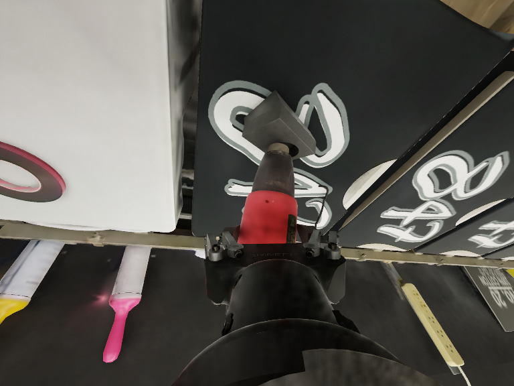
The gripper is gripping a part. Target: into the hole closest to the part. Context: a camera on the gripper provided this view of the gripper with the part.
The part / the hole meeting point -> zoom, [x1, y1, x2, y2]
[210, 100, 360, 250]
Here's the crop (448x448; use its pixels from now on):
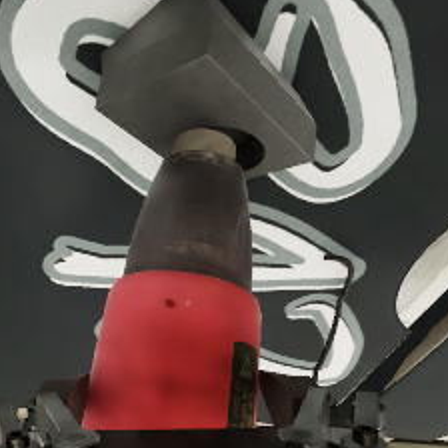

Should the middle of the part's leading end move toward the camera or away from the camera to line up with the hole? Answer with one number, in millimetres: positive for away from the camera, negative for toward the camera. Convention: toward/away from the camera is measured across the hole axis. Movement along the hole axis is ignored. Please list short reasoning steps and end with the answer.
Leading end at (204, 146), hole at (220, 151)
Gap along the axis ≈ 3.9 mm
Pushed straight in, it lands at (205, 139)
Its miss has a component of 10.6 px toward the camera
Scale that way ≈ 1.04 px/mm
Offset = 10.6 / 1.04 = 10.2 mm
Answer: +10.2

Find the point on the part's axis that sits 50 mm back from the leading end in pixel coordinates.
(193, 234)

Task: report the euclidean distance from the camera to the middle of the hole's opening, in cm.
29.3 cm

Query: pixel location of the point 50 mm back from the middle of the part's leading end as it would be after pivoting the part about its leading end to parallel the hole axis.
(193, 234)
